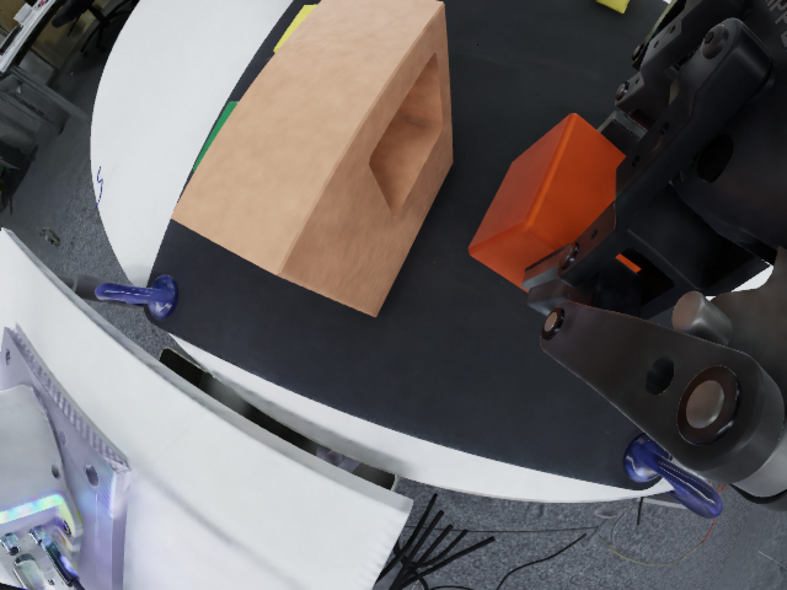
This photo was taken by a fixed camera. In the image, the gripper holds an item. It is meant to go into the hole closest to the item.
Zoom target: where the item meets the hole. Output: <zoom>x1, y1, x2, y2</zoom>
<zoom>280, 0, 670, 390</zoom>
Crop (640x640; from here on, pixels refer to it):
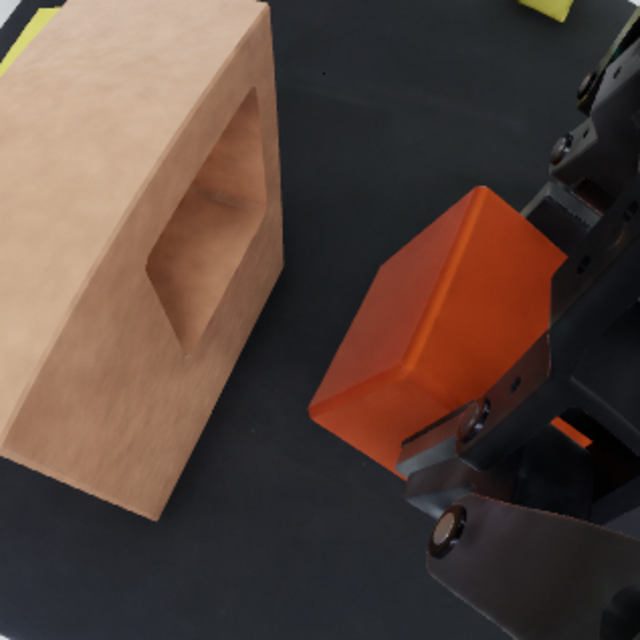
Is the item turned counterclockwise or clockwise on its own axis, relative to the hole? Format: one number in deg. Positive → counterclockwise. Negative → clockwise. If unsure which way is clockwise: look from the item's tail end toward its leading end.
-3
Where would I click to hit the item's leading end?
x=388, y=303
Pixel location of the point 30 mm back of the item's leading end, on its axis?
x=489, y=379
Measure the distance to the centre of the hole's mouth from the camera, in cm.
13.9 cm
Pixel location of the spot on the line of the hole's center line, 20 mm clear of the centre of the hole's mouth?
x=300, y=259
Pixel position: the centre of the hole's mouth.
x=219, y=230
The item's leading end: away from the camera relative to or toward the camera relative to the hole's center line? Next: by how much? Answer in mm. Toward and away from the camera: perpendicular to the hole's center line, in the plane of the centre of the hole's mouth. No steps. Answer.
Away, 1.4 mm
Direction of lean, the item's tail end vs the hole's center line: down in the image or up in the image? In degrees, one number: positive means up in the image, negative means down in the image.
-12
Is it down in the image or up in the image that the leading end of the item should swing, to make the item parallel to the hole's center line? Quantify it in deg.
Down, 12°
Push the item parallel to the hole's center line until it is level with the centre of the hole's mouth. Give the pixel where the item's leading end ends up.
x=218, y=238
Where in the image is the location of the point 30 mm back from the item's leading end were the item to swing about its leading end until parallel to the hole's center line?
x=511, y=361
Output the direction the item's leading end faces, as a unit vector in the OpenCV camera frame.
[-0.86, -0.50, -0.11]
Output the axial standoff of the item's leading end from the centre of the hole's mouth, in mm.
41.3 mm
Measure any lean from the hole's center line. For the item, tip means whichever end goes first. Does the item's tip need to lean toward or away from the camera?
It needs to lean away from the camera.
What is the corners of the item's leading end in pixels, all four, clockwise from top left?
x=379, y=264, x=481, y=178, x=401, y=368, x=302, y=414
